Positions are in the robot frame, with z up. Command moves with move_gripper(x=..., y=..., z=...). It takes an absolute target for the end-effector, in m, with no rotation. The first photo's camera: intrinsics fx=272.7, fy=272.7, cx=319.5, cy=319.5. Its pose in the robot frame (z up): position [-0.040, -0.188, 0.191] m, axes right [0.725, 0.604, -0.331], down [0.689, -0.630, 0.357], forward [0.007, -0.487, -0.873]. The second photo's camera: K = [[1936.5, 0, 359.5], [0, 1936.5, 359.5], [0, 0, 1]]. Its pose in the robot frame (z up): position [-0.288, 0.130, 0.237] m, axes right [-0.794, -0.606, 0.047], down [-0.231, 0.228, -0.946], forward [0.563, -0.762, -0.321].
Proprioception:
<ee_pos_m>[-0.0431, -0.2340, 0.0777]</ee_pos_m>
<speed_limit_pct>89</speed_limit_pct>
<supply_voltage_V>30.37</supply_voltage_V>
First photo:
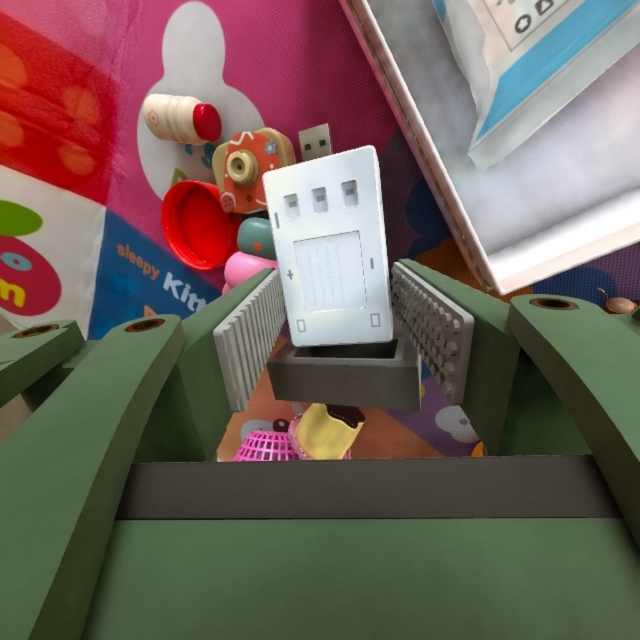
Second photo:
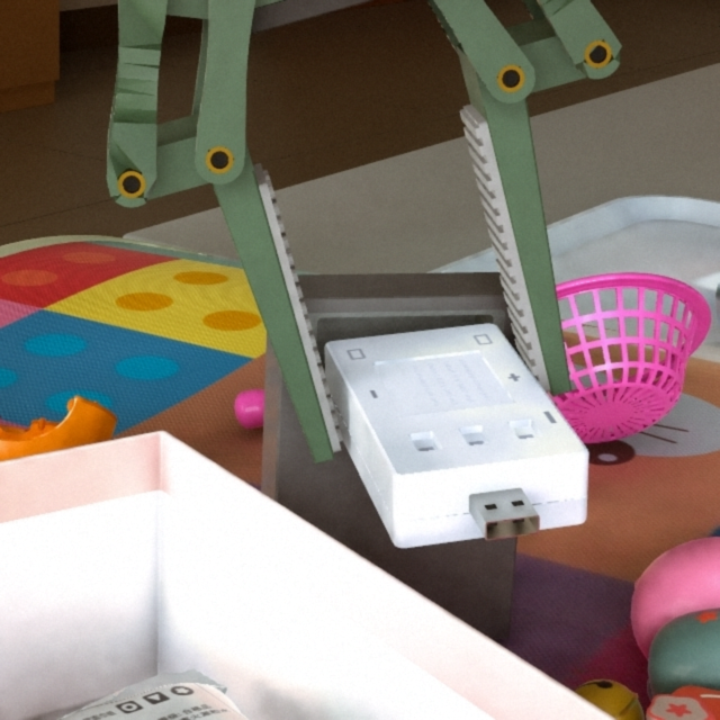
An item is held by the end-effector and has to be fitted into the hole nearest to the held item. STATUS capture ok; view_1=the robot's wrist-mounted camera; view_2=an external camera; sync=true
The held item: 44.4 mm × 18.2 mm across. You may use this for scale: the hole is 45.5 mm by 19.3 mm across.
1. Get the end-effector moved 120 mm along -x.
move_gripper(x=-0.1631, y=-0.2340, z=0.0777)
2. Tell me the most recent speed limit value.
89%
